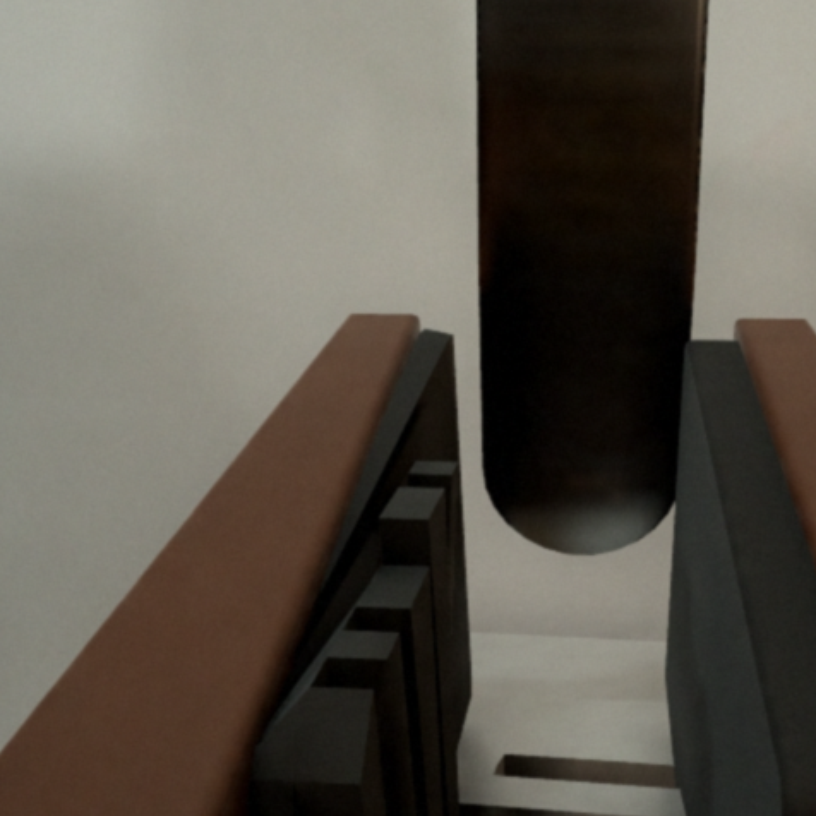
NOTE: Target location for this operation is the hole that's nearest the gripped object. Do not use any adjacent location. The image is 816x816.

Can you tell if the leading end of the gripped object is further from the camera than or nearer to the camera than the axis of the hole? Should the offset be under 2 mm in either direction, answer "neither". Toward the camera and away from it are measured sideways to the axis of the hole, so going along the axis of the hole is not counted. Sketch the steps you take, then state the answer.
Leading end at (580,546), hole at (613,772)
Gap along the axis ≈ 12.4 mm
Pushed straight in, it lands at (578,732)
Its miss has a component of 38.4 px further from the camera
Scale that way ≈ 5.76 px/mm
Offset = 38.4 / 5.76 = 6.7 mm
Answer: Further
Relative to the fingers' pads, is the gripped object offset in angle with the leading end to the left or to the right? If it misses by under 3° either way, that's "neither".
neither
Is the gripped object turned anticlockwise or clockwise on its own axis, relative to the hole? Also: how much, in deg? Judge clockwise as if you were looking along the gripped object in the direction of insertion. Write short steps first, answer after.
Across its leading end, its midline runs from (518,543) to (643,548)
Matched to the hole, that would run from (518,540) to (643,552)
So it's rolled about 6° anticlockwise
Answer: Anticlockwise, 6°
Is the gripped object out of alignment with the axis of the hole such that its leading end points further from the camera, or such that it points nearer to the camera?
Further
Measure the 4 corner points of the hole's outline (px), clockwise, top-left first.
(503,753), (733,769), (734,793), (491,775)
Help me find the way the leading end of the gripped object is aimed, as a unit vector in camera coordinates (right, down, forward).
[0.00, 0.90, 0.43]
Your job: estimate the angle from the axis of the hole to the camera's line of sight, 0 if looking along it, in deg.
69°
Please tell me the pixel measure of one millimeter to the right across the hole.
16.8
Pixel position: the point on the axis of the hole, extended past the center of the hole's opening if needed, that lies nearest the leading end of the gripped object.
(616,565)
